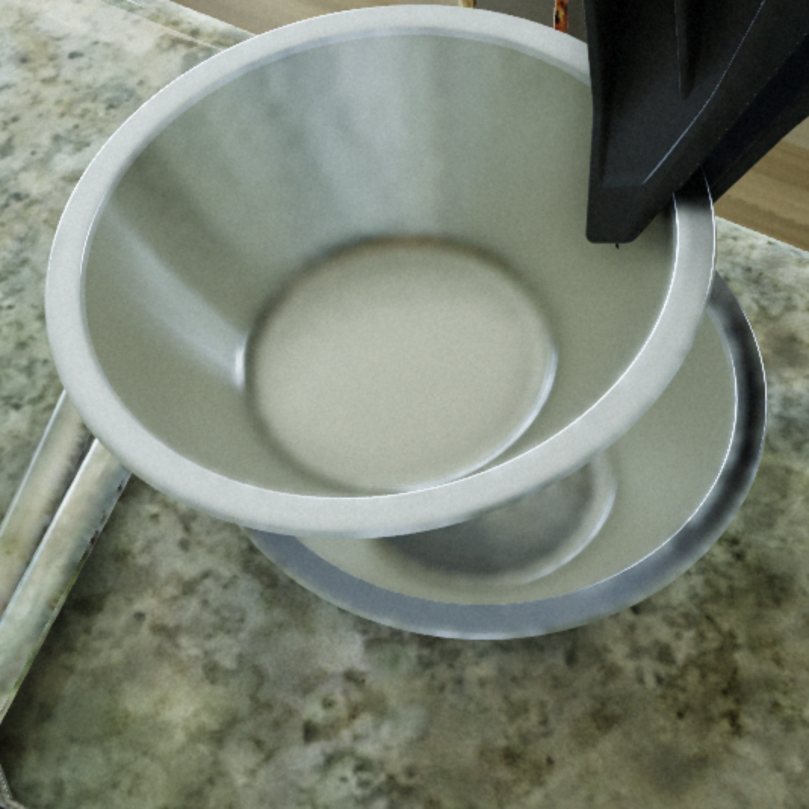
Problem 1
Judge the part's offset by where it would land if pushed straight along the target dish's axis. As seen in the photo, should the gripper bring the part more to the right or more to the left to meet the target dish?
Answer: It should bring it more to the right.
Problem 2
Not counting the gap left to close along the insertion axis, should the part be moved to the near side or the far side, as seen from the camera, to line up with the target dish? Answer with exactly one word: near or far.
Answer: far
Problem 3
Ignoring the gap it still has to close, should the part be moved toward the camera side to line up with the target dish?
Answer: No
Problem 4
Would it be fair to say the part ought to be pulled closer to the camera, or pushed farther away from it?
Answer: pushed
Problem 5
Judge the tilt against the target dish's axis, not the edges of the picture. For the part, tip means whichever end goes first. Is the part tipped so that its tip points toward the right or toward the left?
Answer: Its tip points toward the right.
